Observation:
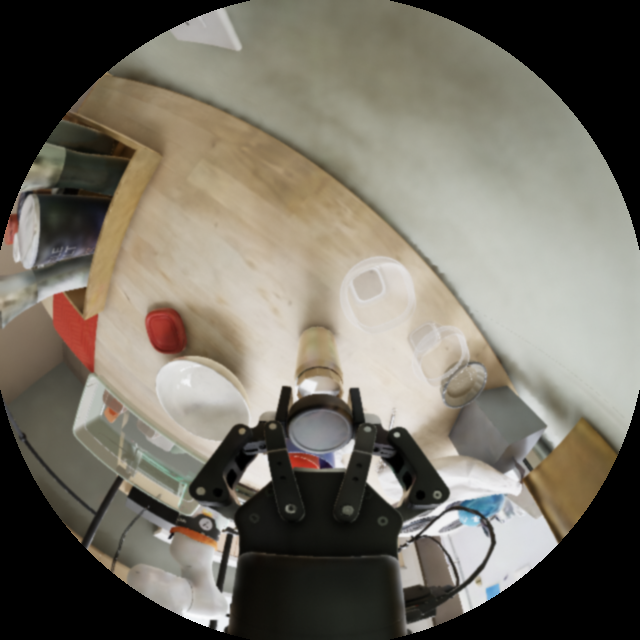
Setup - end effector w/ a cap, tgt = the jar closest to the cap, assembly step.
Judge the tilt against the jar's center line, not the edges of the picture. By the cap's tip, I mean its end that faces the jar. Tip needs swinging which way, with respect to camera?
Toward the camera.
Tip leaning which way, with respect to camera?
Away from the camera.
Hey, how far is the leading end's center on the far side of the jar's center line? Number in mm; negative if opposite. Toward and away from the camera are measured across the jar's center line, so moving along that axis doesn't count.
-2.9
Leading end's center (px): (320, 419)
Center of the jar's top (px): (319, 394)
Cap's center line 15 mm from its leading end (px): (320, 432)
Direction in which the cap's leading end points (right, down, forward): [-0.03, -0.21, 0.98]
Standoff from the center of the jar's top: 33.6 mm
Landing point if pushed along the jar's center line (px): (319, 392)
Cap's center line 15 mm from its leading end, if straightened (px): (320, 434)
